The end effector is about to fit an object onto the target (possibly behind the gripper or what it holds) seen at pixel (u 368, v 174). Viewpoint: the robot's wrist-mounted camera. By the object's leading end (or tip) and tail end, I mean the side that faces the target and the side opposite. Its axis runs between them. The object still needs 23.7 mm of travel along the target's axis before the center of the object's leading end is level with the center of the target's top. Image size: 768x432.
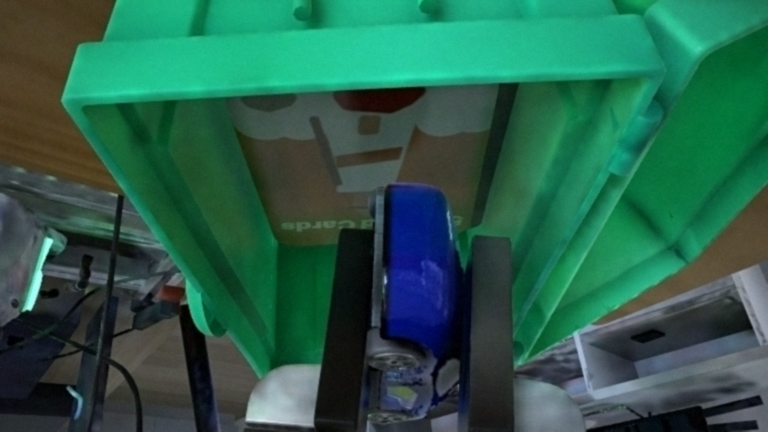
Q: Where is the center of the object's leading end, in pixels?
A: [401, 250]
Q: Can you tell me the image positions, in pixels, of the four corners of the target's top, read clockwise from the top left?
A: [216, 83], [504, 64], [468, 235], [276, 249]
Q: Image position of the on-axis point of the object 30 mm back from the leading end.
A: [399, 379]
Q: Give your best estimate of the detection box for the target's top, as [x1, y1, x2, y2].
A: [216, 64, 504, 249]
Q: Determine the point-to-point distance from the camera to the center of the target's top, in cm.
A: 15.3 cm
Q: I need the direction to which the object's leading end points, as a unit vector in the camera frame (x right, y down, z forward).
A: [0.03, -0.85, 0.52]
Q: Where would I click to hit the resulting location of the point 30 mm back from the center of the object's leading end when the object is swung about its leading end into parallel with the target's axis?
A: [414, 379]
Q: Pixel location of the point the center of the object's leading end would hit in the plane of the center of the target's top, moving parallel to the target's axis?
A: [393, 166]
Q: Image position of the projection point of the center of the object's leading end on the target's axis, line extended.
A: [374, 257]
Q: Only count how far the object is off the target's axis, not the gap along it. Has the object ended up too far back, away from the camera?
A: No
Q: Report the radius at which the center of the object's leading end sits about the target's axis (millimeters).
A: 6.8 mm
